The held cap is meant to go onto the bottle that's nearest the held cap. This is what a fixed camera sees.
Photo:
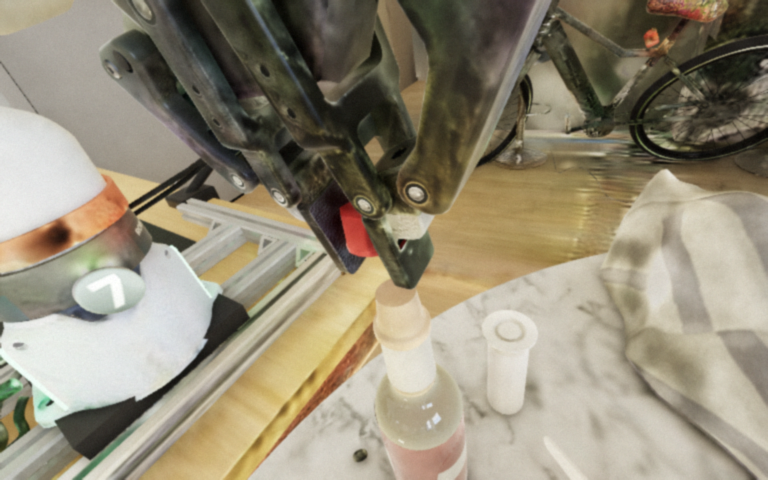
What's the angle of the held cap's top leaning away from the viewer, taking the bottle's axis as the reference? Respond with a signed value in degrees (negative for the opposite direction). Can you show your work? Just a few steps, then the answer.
If it were straight, the held cap would be seen about 55° from end-on
It's seen about 65° from end-on
Its top leans 65 - 55 = 10° away from the viewer, so its leading end points toward the viewer
So: 10
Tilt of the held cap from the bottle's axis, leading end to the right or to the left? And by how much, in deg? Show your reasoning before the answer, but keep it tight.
Leading end at [377, 241]
10 mm back along its center line: [373, 217]
If it were straight, that would be at [372, 219]
The difference has a component of 1.0 px to the right
At about 2.72 px/mm, that's 1.0 / 2.72 = 0.4 mm
Its top leans asin(0.4 / 10) = 2° that way, so its leading end points to the left
So: 2 deg left
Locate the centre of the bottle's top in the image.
[395, 291]
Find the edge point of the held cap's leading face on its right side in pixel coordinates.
[408, 236]
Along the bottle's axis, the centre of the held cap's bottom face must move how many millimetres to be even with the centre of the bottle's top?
26.3 mm
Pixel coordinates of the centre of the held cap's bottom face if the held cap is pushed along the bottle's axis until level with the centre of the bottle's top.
[388, 291]
